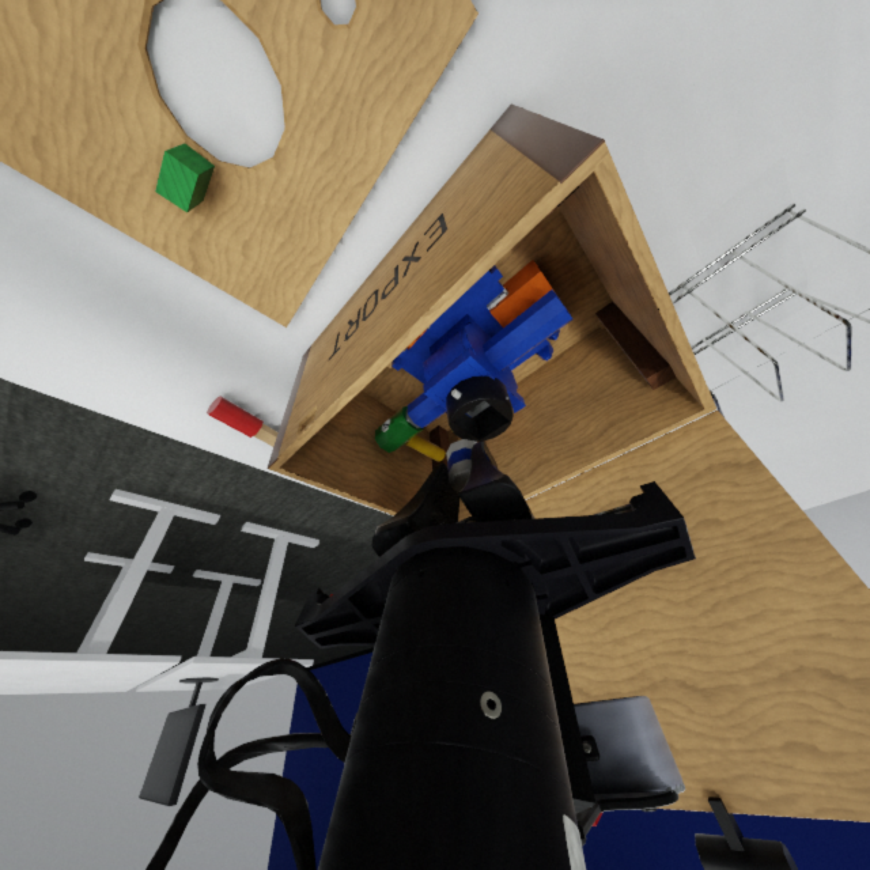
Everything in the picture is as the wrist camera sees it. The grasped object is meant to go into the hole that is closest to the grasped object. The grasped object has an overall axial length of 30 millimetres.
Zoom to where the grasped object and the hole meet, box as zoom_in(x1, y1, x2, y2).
zoom_in(390, 370, 550, 530)
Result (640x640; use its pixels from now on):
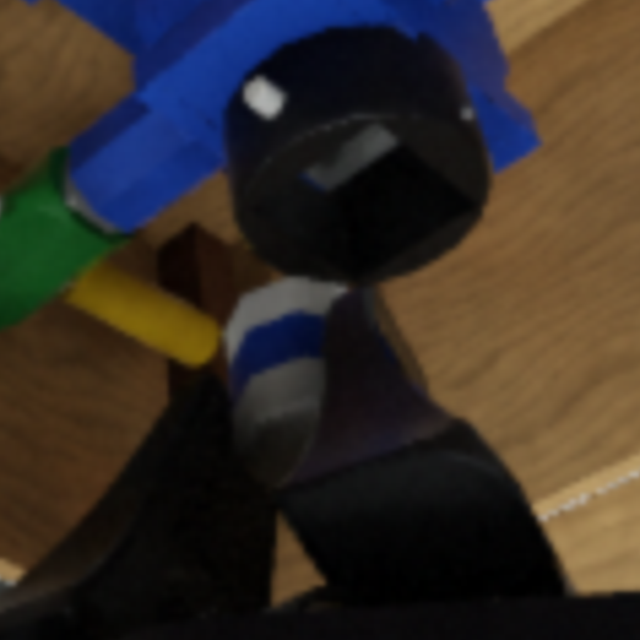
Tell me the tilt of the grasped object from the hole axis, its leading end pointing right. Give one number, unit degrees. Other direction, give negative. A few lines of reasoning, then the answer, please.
Leading end at (293, 318)
20 mm back along its center line: (306, 407)
If it were straight, that would be at (310, 415)
The difference has a component of 2.1 px left
At about 6.27 px/mm, that's 2.1 / 6.27 = 0.3 mm
Its tail end leans asin(0.3 / 20) = 1° that way, so its leading end points right
Final answer: 1
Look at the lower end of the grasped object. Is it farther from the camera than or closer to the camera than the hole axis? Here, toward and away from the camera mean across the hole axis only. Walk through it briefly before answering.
Leading end at (293, 318), hole at (365, 207)
Gap along the axis ≈ 18.2 mm
Pushed straight in, it lands at (280, 239)
Its miss has a component of 14.0 px farther from the camera
Scale that way ≈ 3.72 px/mm
Offset = 14.0 / 3.72 = 3.8 mm
Final answer: farther
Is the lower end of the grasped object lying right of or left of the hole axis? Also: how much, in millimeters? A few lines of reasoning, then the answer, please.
Leading end at (293, 318), hole at (365, 207)
Gap along the axis ≈ 18.2 mm
Pushed straight in, it lands at (280, 239)
Its miss has a component of 89.6 px left
Scale that way ≈ 5.65 px/mm
Offset = 89.6 / 5.65 = 15.9 mm
Final answer: left, 15.9 mm
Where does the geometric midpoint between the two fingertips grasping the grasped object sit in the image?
(305, 392)
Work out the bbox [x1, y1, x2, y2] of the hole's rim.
[249, 121, 479, 282]
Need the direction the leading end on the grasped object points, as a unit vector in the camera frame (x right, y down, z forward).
[-0.03, -0.68, 0.74]
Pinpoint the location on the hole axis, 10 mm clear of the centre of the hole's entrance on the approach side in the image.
(375, 250)
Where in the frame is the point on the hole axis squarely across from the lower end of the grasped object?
(383, 286)
